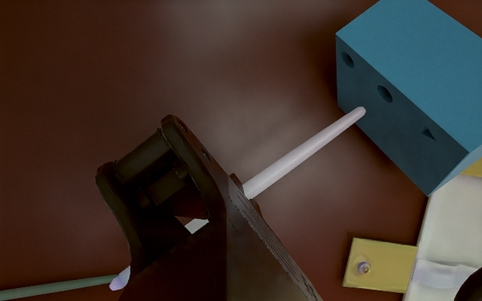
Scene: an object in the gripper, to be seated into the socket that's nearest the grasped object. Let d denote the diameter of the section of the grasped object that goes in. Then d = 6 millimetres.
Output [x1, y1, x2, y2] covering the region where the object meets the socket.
[290, 40, 420, 170]
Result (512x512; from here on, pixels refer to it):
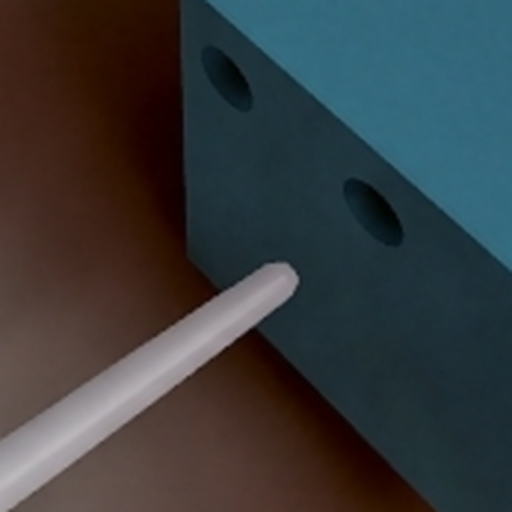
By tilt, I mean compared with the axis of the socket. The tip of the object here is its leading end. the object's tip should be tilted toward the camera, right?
no
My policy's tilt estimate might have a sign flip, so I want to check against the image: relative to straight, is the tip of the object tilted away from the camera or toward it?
The tip is tilted toward the camera.
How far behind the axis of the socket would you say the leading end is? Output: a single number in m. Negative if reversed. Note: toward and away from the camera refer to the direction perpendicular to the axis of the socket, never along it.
0.008
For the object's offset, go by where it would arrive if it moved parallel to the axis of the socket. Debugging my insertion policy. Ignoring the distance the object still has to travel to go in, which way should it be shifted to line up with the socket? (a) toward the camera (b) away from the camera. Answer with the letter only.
a
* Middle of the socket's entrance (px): (372, 212)
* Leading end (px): (290, 271)
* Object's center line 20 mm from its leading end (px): (141, 377)
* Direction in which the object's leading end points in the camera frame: [0.80, -0.59, -0.11]
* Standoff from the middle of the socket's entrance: 0.008 m
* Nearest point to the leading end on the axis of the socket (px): (313, 257)
